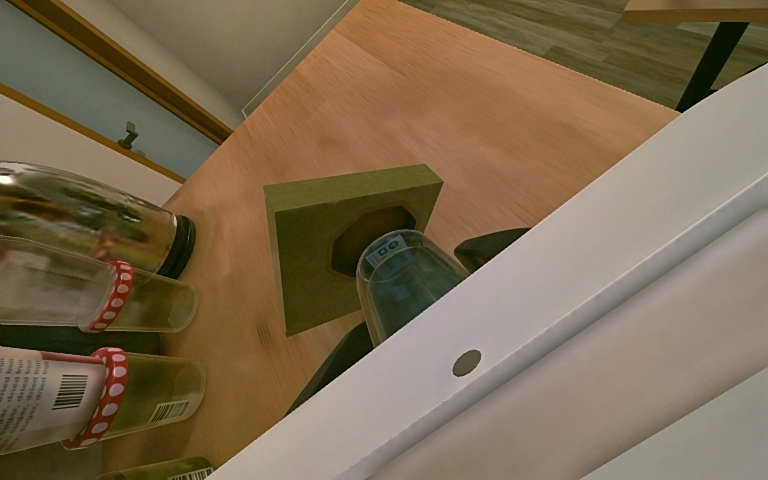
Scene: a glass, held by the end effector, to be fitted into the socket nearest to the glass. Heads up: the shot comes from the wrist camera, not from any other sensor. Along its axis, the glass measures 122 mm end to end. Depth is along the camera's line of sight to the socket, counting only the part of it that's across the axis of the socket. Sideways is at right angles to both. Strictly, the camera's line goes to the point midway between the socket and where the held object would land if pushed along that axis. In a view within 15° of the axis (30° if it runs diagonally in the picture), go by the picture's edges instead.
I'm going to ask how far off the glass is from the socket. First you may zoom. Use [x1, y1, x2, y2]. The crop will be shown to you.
[310, 160, 480, 330]
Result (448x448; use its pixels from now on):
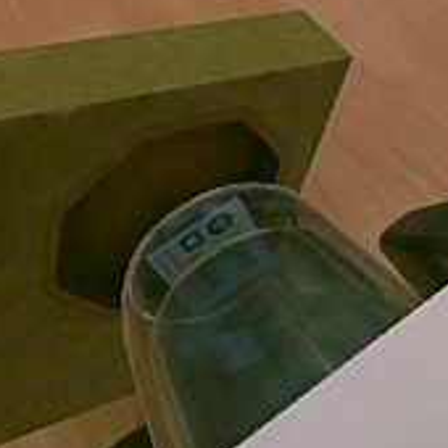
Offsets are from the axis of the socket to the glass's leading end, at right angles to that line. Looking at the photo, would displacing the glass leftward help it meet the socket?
Yes
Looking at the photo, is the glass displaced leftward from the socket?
No
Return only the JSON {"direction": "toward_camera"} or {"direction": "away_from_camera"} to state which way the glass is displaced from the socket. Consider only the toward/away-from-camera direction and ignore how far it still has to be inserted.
{"direction": "away_from_camera"}
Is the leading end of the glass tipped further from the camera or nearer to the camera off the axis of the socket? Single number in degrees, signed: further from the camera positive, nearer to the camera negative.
5
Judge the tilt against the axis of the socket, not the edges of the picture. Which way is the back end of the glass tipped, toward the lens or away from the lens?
Toward the lens
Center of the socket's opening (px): (171, 221)
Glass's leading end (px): (211, 256)
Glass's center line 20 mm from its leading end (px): (250, 315)
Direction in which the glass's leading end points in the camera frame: [-0.44, -0.64, 0.62]
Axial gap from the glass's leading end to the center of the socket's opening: 4.3 mm
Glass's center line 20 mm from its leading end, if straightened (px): (253, 317)
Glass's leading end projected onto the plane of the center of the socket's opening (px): (202, 243)
